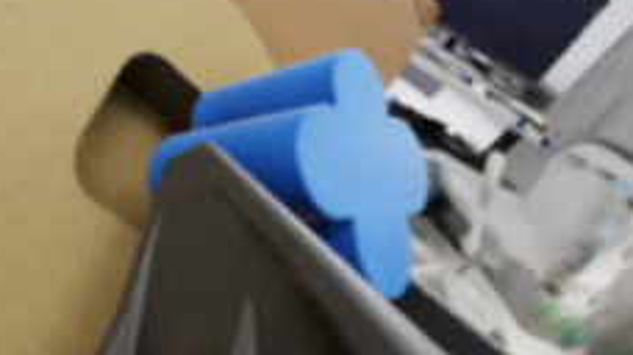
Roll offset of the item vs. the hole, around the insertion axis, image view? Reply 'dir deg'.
cw 15
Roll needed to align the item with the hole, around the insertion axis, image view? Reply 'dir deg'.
ccw 15
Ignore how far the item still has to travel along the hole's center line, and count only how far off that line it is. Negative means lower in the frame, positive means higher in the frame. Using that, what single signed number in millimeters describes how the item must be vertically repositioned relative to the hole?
+9 mm
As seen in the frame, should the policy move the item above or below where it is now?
Above
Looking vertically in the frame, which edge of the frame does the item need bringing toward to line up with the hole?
The top edge
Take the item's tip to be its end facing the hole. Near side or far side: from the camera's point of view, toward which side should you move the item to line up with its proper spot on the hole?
Near side
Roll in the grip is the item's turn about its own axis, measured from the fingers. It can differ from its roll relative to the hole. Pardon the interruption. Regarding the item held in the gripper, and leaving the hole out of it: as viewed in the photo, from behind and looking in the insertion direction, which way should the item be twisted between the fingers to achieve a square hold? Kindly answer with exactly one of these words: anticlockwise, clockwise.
anticlockwise
